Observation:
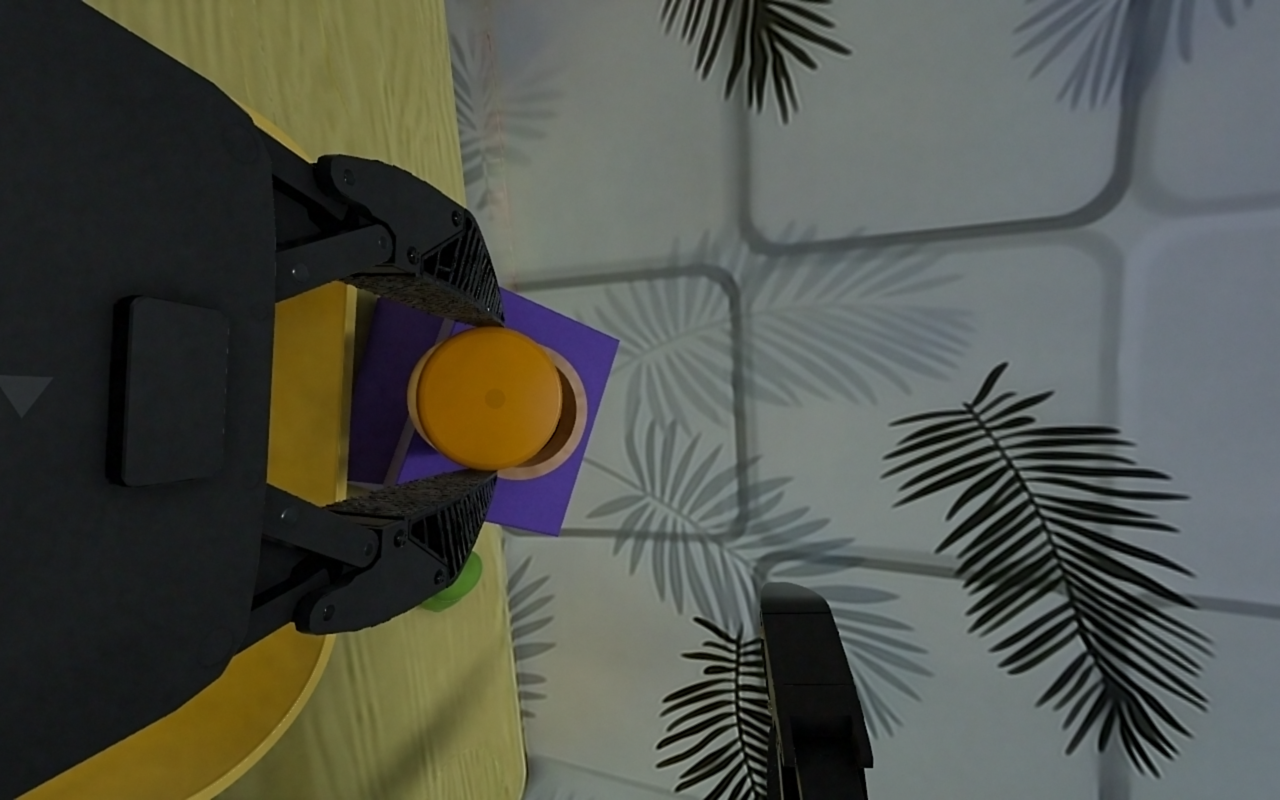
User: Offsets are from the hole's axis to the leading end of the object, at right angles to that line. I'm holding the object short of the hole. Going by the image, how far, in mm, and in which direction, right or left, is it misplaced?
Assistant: 27.8 mm, left
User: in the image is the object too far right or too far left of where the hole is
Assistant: too far left
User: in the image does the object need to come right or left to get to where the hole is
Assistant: right
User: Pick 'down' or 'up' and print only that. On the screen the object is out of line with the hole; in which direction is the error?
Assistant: up
